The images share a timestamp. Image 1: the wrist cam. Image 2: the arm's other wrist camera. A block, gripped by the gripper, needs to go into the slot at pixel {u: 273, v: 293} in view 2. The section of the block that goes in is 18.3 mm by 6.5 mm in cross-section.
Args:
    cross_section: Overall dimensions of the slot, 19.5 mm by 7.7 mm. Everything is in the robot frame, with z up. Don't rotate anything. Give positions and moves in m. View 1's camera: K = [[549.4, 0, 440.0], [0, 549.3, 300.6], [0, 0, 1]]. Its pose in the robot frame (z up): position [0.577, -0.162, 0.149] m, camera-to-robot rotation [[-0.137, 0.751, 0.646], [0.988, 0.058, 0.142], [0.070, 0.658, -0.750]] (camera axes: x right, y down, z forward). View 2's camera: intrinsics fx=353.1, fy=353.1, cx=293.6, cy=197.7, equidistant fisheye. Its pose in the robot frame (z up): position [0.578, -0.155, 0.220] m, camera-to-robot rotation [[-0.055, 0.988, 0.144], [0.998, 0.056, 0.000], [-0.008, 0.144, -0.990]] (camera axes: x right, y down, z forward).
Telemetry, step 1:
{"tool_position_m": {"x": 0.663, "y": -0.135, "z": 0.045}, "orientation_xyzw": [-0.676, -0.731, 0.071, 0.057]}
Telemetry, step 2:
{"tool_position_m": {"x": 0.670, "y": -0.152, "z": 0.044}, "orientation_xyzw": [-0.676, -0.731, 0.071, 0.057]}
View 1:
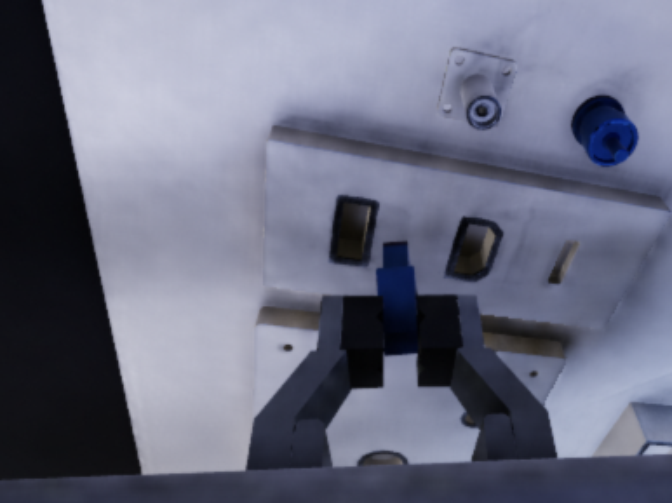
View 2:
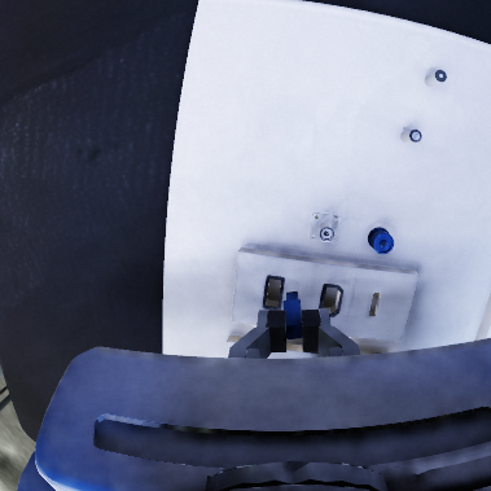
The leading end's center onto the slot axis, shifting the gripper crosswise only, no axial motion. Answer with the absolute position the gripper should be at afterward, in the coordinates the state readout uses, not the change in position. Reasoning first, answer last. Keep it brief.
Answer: Now at {"x": 0.670, "y": -0.152, "z": 0.044}
Move by {"x": -0.001, "y": -0.013, "z": 0.000}
x: 0.670 - 0.001 = 0.669
y: -0.152 - 0.013 = -0.165
z: 0.044 + 0.000 = 0.044
So: {"x": 0.669, "y": -0.165, "z": 0.044}
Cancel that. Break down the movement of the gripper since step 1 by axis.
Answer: {"x": 0.007, "y": -0.017, "z": -0.001}
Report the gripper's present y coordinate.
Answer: -0.152
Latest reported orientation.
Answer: [-0.676, -0.731, 0.071, 0.057]
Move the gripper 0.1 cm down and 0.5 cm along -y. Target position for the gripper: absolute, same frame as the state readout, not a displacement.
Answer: {"x": 0.670, "y": -0.157, "z": 0.043}
